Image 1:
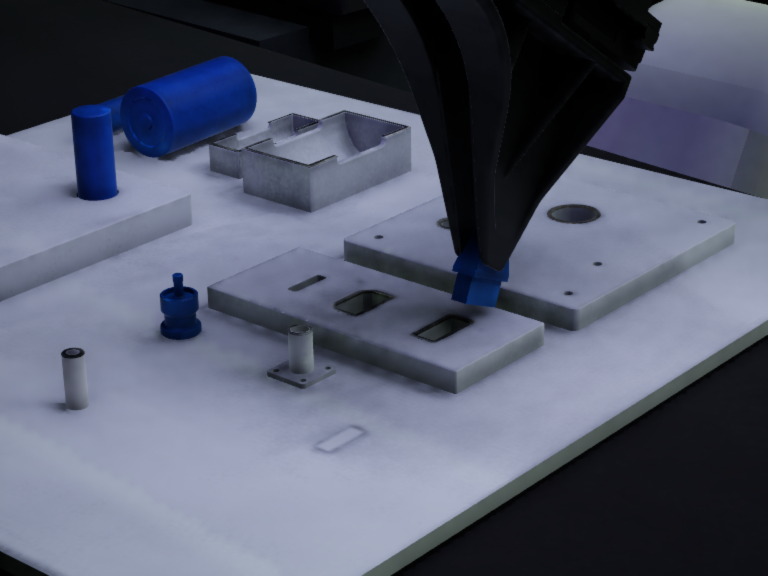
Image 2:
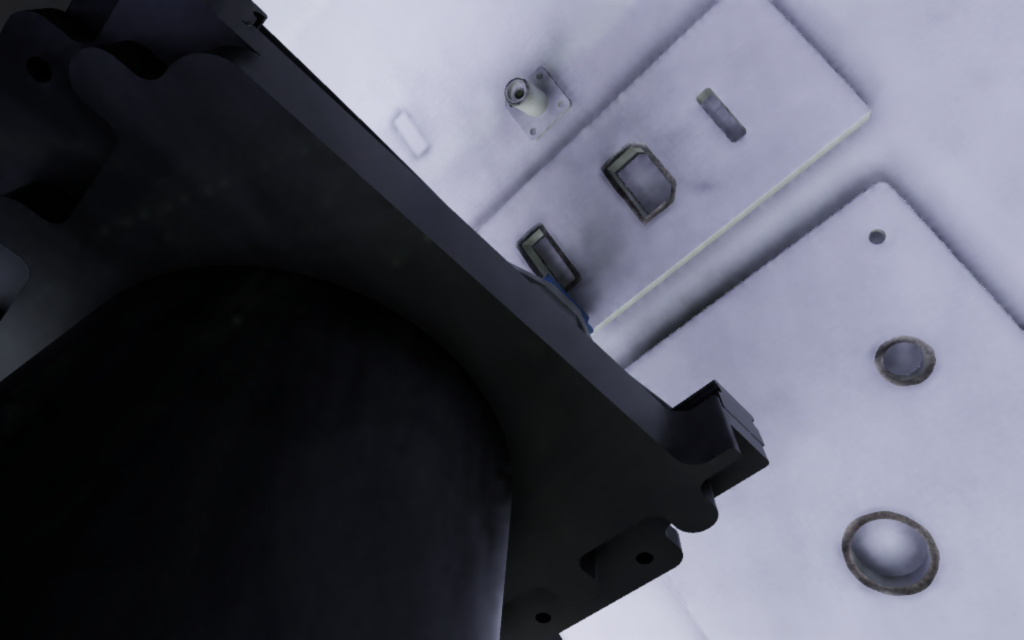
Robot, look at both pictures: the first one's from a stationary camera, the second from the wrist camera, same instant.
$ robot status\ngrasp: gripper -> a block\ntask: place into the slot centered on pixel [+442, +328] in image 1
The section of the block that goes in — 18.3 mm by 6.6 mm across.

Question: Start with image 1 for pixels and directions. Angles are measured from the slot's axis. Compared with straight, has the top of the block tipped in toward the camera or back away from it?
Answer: It has tipped 19 degrees back away from the camera.
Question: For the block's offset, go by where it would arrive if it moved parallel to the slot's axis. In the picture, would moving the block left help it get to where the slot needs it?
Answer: Yes
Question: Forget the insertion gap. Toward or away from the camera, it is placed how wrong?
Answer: Too far away from the camera
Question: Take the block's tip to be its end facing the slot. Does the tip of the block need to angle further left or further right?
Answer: Further right
